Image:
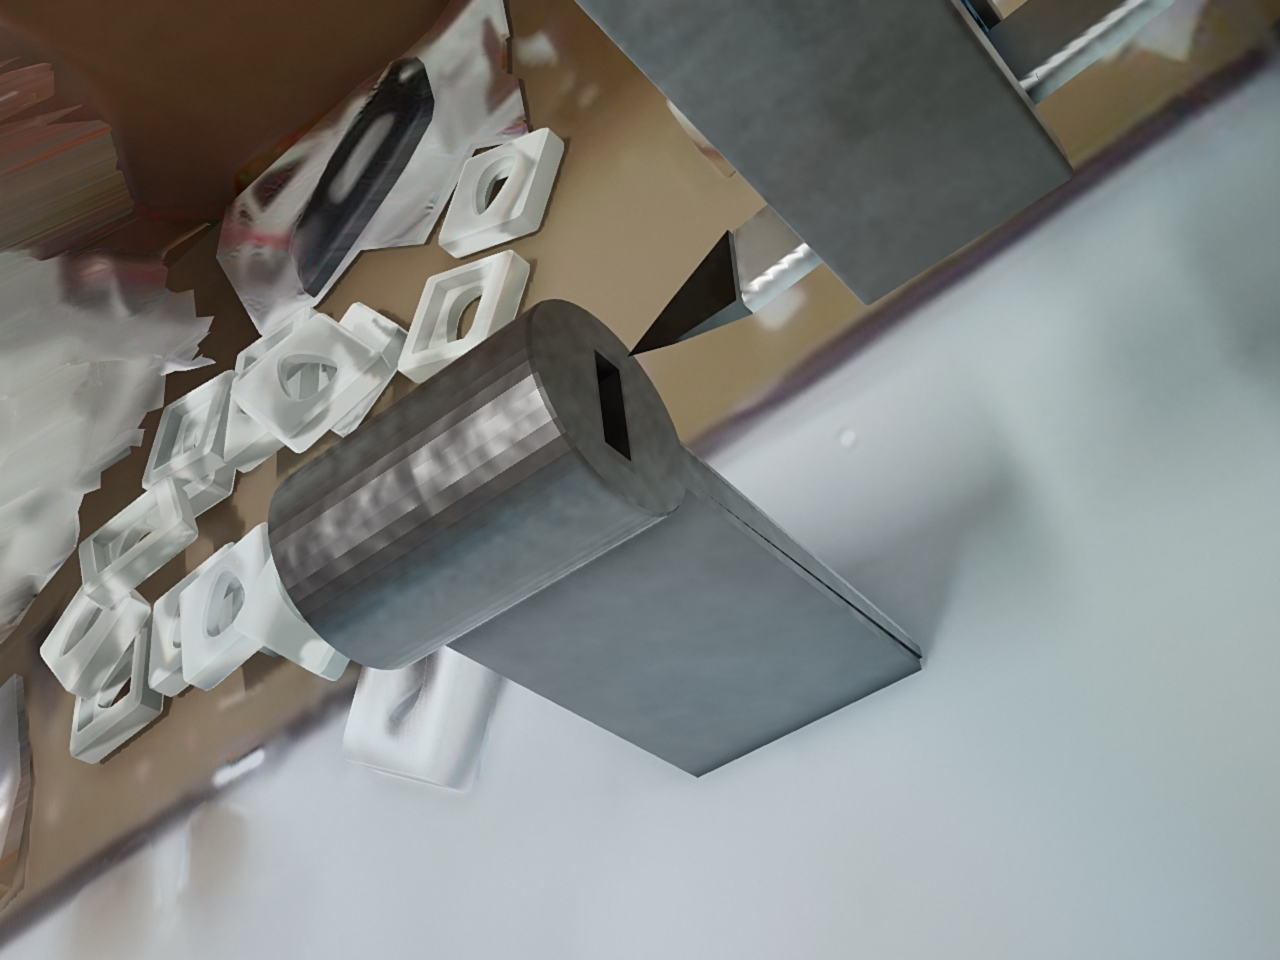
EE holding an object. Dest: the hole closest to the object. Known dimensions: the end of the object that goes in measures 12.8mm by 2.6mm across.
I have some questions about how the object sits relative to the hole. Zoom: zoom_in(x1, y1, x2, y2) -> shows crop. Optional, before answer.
zoom_in(460, 180, 800, 520)
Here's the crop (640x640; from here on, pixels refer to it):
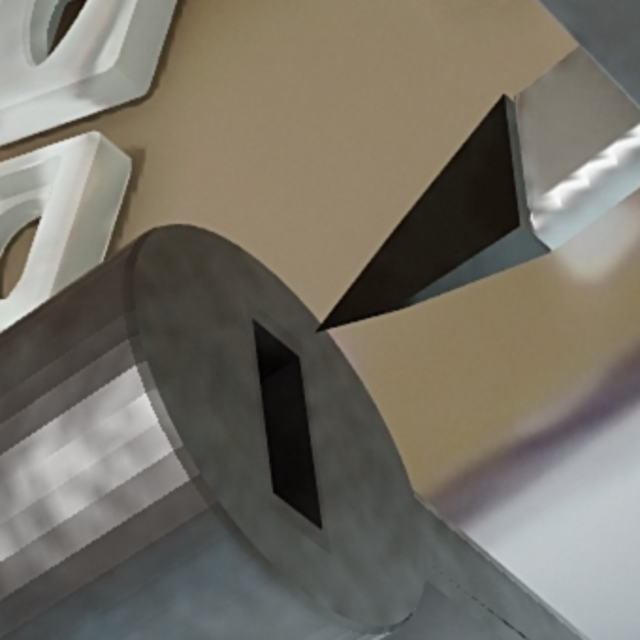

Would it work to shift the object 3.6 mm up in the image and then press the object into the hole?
No. That move goes the wrong way. Swing the object's rear end 3.9° down in the image and 3.5° farther from the camera, pivoting on its leading end. Twist it 6.1° counterclockwise, as seen from its rear end. Shift the object 3.6 mm down in the image. Then guide it straight in.

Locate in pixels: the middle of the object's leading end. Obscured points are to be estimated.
(313, 333)

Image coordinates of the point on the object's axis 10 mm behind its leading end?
(436, 239)

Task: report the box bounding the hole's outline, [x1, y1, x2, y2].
[252, 317, 322, 531]

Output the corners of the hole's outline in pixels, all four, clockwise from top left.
(252, 317), (299, 357), (322, 531), (272, 492)

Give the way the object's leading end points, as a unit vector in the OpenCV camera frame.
[-0.72, 0.51, 0.47]

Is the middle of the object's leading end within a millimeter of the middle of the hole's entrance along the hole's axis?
no

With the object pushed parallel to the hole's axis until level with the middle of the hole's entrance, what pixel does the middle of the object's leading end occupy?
(255, 371)
